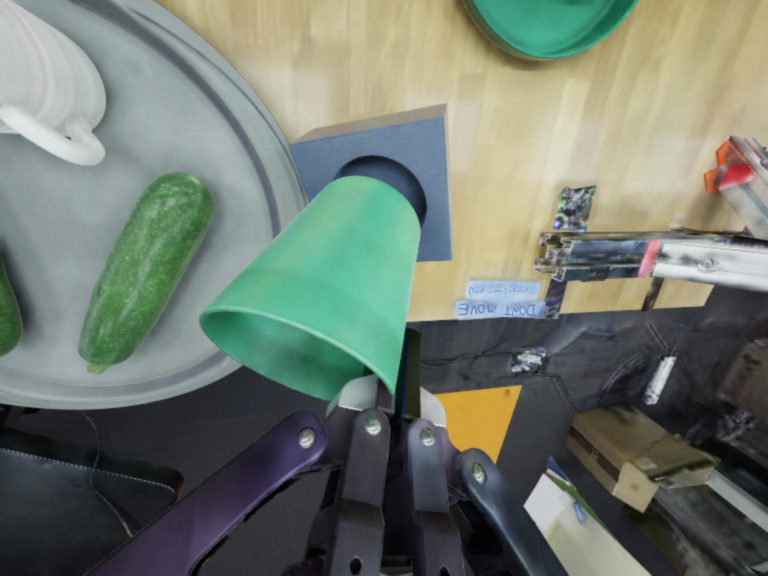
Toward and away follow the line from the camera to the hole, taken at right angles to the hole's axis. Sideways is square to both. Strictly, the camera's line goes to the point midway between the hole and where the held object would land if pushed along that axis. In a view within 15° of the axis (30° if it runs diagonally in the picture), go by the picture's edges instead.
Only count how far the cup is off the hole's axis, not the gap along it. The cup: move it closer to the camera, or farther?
Farther
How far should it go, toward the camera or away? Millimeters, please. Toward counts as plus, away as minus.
-5 mm
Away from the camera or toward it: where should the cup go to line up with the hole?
Away from it
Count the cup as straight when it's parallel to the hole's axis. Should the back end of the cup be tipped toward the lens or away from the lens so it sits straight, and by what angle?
Toward the lens, 12°
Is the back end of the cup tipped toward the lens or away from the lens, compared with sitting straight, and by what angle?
Away from the lens, 12°
